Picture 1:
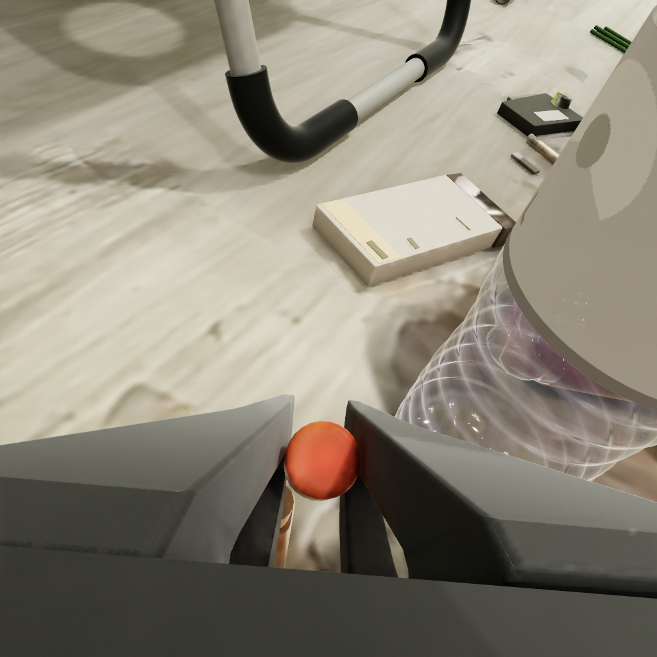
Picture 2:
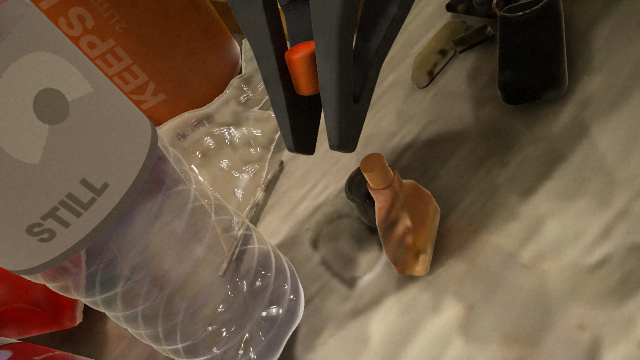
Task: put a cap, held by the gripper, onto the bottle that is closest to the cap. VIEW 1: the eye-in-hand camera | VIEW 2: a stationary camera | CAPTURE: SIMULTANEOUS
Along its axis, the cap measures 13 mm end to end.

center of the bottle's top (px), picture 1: (274, 501)
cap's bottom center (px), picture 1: (318, 463)
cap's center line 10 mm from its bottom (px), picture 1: (322, 460)
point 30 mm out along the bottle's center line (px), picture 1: (287, 455)
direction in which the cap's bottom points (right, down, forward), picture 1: [-0.08, 0.34, 0.94]
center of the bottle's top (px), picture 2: (371, 162)
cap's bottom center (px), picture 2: (315, 87)
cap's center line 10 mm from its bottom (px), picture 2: (305, 57)
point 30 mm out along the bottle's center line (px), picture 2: (335, 103)
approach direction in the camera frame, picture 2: [0.45, 0.60, 0.67]
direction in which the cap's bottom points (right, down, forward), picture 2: [0.29, 0.81, 0.51]
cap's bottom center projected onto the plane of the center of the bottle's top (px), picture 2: (359, 157)
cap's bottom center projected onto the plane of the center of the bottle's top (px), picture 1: (295, 516)

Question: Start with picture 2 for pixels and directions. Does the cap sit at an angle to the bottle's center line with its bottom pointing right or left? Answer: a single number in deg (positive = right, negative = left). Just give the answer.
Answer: -13

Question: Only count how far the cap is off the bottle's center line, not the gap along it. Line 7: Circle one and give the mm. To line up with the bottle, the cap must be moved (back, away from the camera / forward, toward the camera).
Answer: Forward, toward the camera, 6 mm

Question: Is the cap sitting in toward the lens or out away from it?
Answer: out

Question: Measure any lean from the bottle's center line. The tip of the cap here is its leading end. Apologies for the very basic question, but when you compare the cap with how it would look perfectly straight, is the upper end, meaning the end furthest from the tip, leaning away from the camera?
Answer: Yes

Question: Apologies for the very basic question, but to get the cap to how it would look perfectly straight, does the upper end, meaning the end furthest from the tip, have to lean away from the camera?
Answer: No
